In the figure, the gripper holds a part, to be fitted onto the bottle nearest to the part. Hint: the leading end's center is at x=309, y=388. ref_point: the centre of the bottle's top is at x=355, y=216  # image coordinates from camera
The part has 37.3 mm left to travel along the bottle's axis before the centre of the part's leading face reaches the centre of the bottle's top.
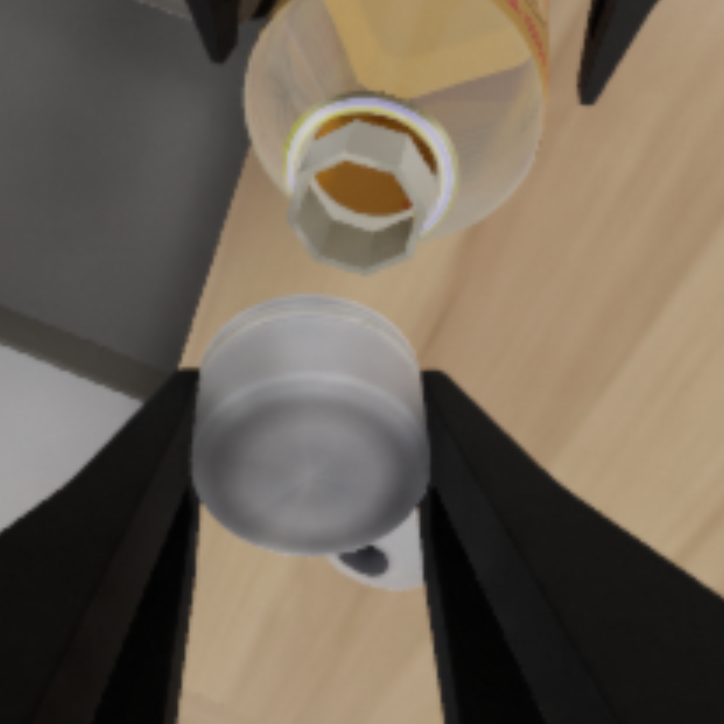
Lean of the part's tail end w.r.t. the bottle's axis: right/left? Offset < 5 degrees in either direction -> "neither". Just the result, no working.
right
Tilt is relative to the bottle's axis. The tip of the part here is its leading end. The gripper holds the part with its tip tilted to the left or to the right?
The tip is tilted to the left.
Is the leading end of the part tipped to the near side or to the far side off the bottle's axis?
far side
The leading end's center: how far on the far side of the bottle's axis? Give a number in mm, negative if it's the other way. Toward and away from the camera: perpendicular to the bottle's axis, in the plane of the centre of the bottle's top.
4.7
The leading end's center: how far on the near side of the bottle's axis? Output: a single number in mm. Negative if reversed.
-4.7
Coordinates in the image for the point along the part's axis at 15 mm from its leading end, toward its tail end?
x=310, y=470
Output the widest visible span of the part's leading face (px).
224 px
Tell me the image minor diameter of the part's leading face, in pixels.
177 px
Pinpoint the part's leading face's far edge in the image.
x=285, y=470
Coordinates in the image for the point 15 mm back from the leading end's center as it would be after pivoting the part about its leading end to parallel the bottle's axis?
x=283, y=472
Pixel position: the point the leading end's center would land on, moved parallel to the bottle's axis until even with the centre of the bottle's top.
x=354, y=241
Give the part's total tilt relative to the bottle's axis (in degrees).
13 degrees
